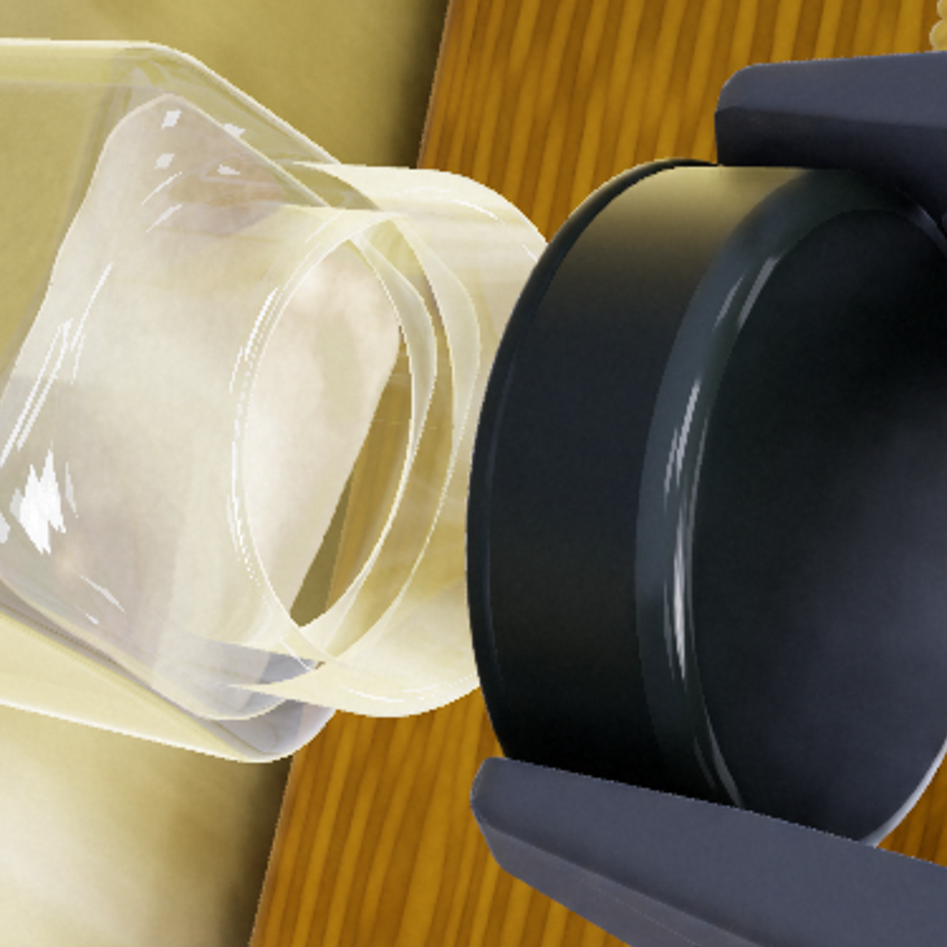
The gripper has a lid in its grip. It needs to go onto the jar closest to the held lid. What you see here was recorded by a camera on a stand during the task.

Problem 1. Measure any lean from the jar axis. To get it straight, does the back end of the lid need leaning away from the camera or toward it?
Toward the camera
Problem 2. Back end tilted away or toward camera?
away
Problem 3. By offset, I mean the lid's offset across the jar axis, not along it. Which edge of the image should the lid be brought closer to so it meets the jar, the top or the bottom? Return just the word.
top
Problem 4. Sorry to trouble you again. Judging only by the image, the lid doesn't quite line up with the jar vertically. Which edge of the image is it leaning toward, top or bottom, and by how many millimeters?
Bottom, 1.9 mm
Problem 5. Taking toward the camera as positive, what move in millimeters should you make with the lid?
-5.4 mm
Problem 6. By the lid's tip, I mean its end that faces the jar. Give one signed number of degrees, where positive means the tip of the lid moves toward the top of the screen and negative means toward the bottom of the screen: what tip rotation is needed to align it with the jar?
3.4
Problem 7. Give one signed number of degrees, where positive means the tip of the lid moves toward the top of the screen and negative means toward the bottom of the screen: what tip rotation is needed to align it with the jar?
3.4
